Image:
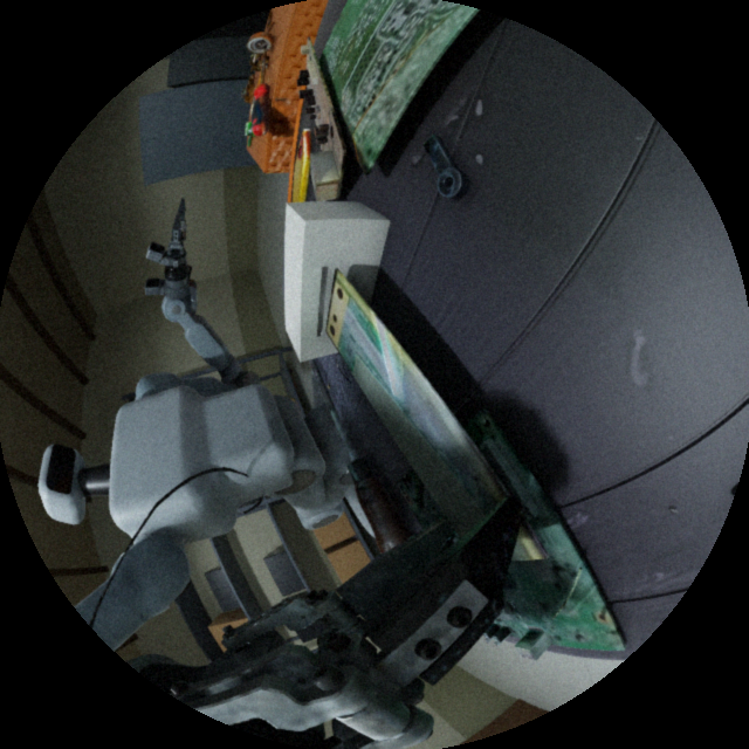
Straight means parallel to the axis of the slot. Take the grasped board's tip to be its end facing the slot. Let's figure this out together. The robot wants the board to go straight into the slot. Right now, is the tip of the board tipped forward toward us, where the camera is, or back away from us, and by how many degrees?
Forward toward us, 6 degrees.
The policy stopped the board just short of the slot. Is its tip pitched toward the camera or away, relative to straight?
Its tip is pitched toward the camera.
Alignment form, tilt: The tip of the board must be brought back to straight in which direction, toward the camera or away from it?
The tip must be brought back 6° away from the camera.
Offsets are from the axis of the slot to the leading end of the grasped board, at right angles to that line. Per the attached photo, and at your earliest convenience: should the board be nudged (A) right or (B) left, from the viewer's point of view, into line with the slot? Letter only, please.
B
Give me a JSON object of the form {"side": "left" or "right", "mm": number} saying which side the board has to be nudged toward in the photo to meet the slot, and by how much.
{"side": "left", "mm": 4.6}
